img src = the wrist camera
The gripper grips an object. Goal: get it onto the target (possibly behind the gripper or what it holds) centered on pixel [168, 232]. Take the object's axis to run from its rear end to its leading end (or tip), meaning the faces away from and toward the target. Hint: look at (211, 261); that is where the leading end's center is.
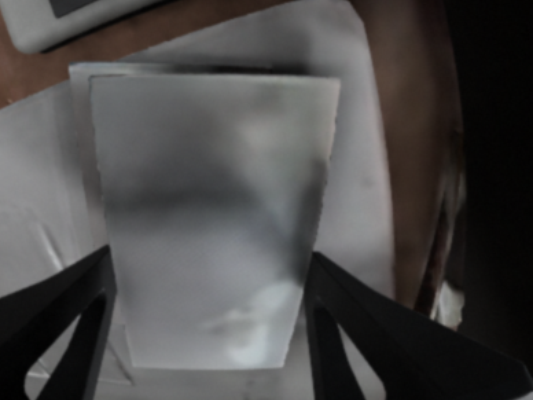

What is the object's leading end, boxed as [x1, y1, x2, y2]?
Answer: [91, 75, 337, 361]

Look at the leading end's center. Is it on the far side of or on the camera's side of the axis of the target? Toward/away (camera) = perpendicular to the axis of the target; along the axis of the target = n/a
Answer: Camera's side

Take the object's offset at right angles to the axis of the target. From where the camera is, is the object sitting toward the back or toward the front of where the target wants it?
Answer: front

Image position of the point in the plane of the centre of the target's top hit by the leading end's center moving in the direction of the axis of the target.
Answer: (218, 236)

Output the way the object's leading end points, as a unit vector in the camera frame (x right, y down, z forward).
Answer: [0.03, -0.41, 0.91]

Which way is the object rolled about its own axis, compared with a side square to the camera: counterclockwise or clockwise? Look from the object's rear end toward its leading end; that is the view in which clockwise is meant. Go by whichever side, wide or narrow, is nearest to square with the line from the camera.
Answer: Clockwise

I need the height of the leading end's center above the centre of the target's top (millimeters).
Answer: 13 mm

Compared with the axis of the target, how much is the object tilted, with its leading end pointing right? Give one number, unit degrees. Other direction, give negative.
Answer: -10
